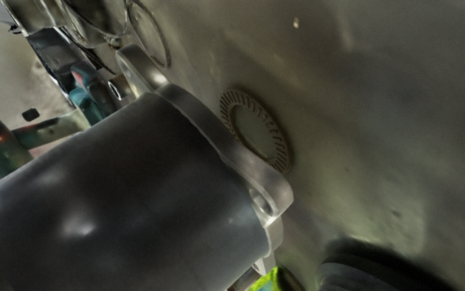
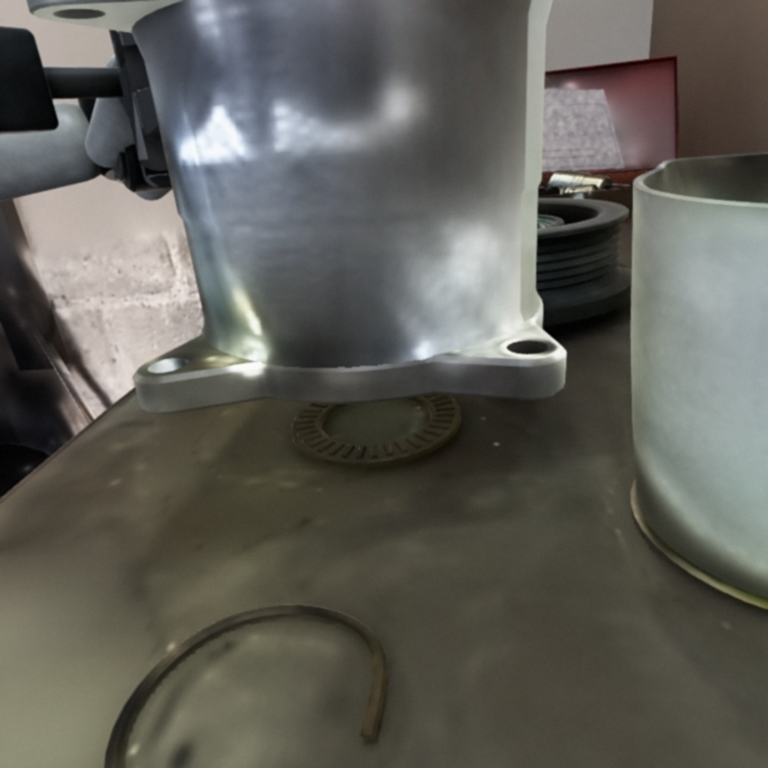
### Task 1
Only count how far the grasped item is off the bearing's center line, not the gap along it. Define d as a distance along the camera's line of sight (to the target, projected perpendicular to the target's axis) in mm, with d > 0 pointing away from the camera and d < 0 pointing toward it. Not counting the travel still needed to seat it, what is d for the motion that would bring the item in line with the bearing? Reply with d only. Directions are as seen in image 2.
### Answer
1.6

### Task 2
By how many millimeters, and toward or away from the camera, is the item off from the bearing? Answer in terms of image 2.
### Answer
1.6 mm toward the camera.

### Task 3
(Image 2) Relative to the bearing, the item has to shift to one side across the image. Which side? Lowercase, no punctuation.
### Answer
left

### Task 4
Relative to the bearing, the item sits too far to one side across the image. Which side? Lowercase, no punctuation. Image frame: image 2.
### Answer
right

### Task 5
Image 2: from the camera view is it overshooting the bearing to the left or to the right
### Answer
to the right
